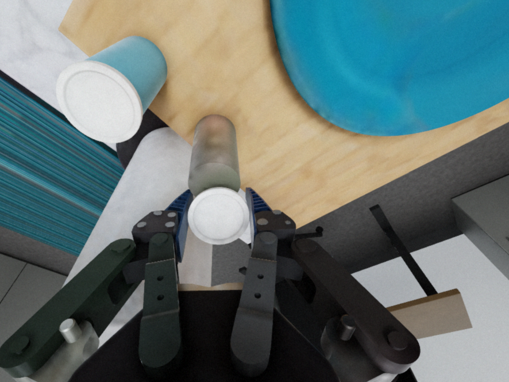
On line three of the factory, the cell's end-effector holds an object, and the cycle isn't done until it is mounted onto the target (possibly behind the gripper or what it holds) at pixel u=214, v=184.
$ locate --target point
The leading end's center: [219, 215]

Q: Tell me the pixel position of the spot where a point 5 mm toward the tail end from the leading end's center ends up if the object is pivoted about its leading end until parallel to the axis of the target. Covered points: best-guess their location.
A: [219, 220]
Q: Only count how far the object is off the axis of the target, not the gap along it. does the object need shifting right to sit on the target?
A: no
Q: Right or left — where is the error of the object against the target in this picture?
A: Right
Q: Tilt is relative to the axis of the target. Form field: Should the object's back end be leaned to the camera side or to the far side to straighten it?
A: The back end should be leaned 22° to the far side.
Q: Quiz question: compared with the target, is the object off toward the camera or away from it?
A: Away from it
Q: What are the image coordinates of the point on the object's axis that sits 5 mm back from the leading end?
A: [218, 218]
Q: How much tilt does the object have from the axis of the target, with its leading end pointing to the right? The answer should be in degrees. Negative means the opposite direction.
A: +2
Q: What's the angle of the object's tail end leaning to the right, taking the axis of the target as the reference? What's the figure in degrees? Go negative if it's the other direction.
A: -2
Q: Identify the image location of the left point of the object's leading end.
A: [188, 214]
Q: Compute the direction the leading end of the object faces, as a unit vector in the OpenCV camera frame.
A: [-0.02, -0.37, 0.93]
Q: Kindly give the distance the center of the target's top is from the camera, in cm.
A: 16.9 cm
